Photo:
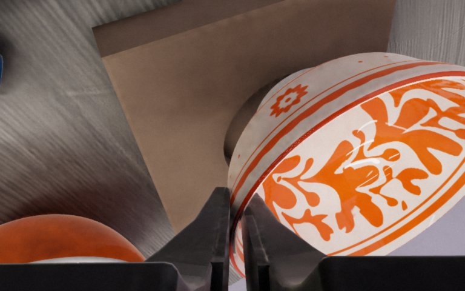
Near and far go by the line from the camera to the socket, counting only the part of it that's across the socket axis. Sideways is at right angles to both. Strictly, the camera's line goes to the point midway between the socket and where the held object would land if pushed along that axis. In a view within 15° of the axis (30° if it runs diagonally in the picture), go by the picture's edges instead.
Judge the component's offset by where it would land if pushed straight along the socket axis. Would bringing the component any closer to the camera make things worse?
Yes
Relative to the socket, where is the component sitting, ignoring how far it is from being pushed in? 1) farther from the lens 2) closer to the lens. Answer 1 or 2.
2
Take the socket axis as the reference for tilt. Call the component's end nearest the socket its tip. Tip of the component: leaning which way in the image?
Right
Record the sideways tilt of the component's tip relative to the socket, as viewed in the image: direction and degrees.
Right, 4°
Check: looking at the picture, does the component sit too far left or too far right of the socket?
Too far right
